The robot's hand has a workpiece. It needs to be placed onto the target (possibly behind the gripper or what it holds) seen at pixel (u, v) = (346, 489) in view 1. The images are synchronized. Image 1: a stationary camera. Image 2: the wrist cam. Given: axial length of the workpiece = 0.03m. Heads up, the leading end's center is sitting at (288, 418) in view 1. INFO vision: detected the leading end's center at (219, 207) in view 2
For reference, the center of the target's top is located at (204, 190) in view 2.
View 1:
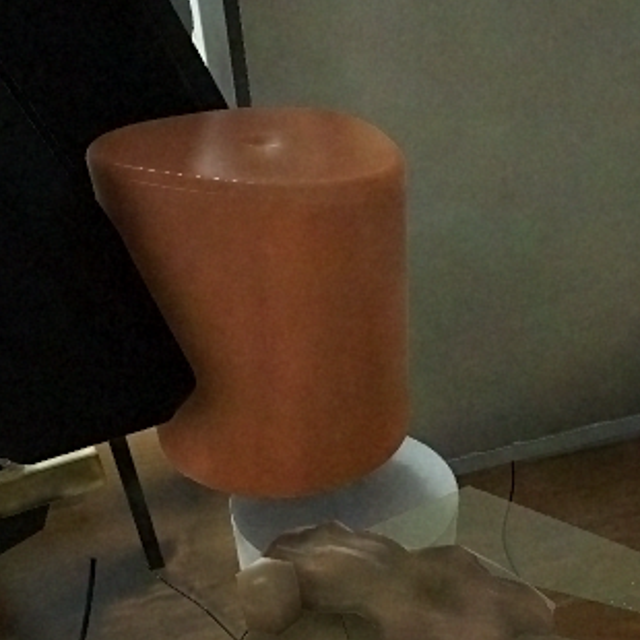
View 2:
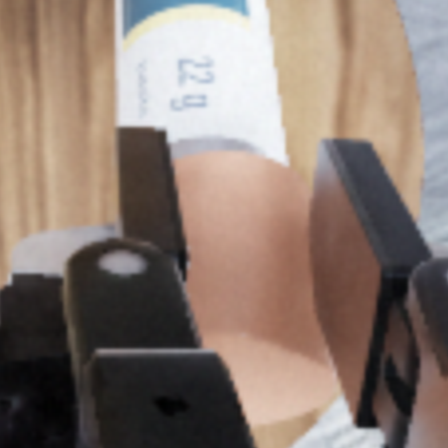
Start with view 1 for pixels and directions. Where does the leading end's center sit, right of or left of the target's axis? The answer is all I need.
left
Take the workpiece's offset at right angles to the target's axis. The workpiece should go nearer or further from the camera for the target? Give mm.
Nearer, 3.3 mm.
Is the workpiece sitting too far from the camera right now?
Yes
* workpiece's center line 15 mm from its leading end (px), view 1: (276, 296)
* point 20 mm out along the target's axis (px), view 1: (340, 338)
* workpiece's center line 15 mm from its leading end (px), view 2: (225, 293)
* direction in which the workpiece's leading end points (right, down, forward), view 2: [0.02, -0.74, 0.68]
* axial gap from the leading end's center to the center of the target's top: 8.4 mm
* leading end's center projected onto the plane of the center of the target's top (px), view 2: (215, 163)
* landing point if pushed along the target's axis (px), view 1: (293, 475)
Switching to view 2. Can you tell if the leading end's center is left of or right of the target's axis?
right
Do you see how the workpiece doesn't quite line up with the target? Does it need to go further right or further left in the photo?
It needs to go further left.
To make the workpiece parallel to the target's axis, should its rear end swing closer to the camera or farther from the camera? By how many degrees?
0°
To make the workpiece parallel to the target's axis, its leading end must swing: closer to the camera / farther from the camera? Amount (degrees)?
0°
